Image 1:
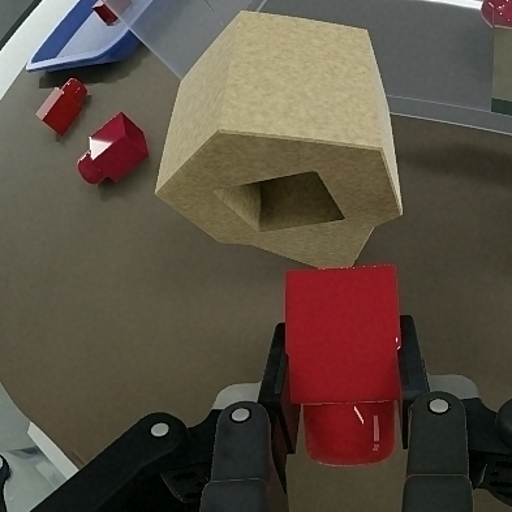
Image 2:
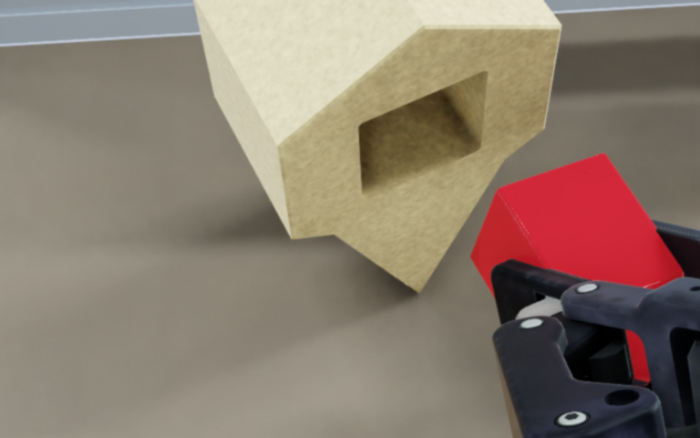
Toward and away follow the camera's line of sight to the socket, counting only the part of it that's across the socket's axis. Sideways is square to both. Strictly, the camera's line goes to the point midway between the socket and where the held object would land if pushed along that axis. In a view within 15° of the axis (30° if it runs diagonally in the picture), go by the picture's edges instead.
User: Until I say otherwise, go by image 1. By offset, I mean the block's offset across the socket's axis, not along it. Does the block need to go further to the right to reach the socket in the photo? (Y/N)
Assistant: N
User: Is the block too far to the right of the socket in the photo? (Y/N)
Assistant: Y
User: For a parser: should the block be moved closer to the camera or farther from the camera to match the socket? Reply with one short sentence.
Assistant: It should be moved closer to the camera.
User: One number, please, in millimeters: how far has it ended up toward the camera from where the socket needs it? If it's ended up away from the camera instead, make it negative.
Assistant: -2 mm
